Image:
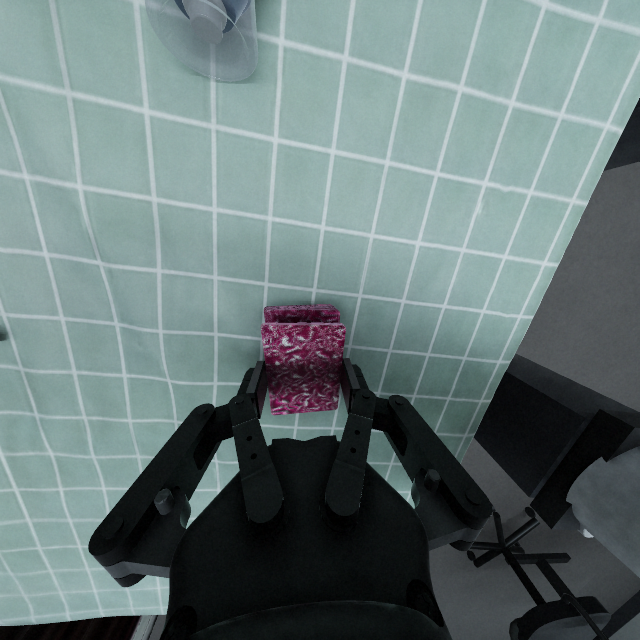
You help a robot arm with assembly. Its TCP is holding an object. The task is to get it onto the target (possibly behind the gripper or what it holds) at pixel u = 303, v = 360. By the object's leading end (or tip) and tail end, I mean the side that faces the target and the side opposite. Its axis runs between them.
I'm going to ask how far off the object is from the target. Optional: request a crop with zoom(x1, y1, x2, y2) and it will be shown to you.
zoom(180, 260, 380, 460)
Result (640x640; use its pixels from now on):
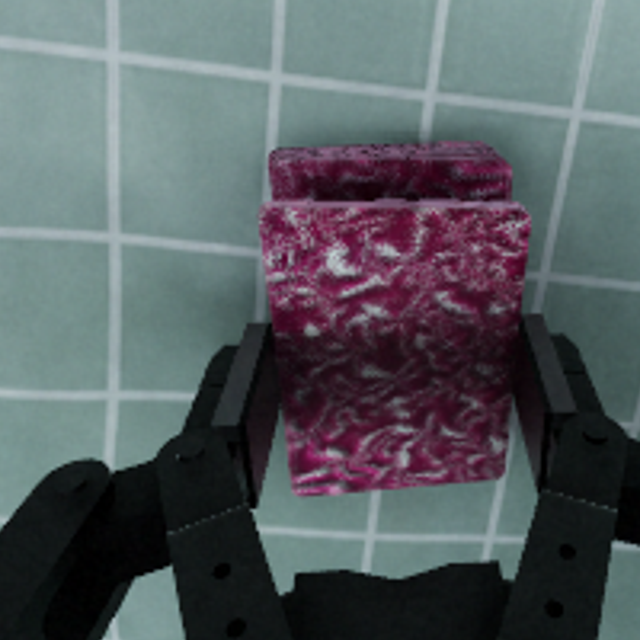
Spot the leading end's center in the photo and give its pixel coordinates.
(397, 354)
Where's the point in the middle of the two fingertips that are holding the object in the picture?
(397, 353)
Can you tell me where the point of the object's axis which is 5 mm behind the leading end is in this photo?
(397, 368)
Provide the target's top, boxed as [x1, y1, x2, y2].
[270, 157, 510, 463]
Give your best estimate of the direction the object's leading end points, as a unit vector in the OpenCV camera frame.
[-0.07, -0.47, 0.88]
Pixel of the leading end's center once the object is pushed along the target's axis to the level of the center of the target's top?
(396, 331)
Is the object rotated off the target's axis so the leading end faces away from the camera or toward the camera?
Toward
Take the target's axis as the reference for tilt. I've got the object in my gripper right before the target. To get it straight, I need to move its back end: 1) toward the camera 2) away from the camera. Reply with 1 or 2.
1
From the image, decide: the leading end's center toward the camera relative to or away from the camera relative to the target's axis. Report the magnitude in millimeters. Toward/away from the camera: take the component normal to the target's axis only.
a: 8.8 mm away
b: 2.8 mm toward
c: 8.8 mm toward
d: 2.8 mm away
d
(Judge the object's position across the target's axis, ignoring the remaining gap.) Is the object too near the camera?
No
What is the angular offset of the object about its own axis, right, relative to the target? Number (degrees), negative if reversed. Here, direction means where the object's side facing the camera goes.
0
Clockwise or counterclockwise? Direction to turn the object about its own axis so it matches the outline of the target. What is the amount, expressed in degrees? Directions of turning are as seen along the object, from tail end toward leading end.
0°
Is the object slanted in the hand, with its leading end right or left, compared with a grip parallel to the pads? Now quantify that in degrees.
Can't tell exactly from this view: somewhere between 12° left and 20° right. A closer look or another angle would help.
